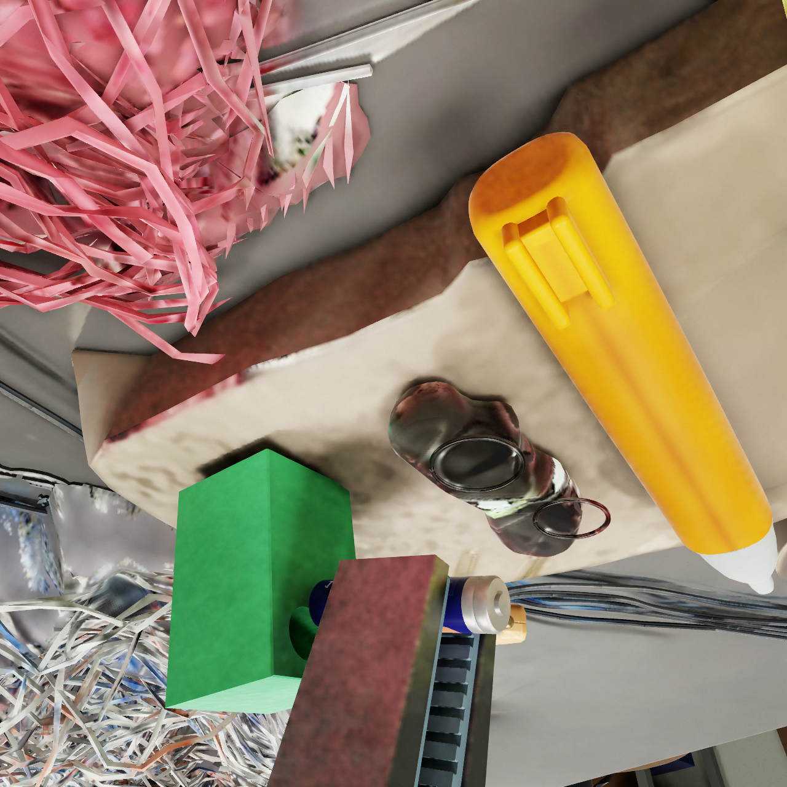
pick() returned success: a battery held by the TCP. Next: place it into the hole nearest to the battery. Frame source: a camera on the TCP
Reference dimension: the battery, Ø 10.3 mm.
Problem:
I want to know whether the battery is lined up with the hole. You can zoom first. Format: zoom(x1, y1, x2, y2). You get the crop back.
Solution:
zoom(220, 520, 380, 680)
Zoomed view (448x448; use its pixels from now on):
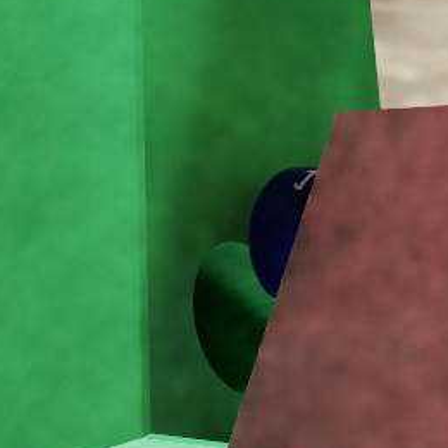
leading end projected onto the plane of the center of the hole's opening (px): x=264, y=243
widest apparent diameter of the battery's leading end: 136 px
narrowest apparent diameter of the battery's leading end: 87 px
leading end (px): x=288, y=234
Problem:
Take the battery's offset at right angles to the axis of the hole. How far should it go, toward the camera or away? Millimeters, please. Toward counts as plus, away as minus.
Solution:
+4.9 mm
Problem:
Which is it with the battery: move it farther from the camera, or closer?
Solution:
Move it closer to the camera, 4.9 mm.
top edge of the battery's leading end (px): x=282, y=168
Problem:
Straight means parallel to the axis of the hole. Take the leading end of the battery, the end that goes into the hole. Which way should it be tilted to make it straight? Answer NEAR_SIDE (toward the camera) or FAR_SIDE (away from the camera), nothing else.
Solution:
NEAR_SIDE
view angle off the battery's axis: 48°
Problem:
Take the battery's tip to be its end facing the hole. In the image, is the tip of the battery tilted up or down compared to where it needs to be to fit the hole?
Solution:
up
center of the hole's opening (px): x=242, y=316
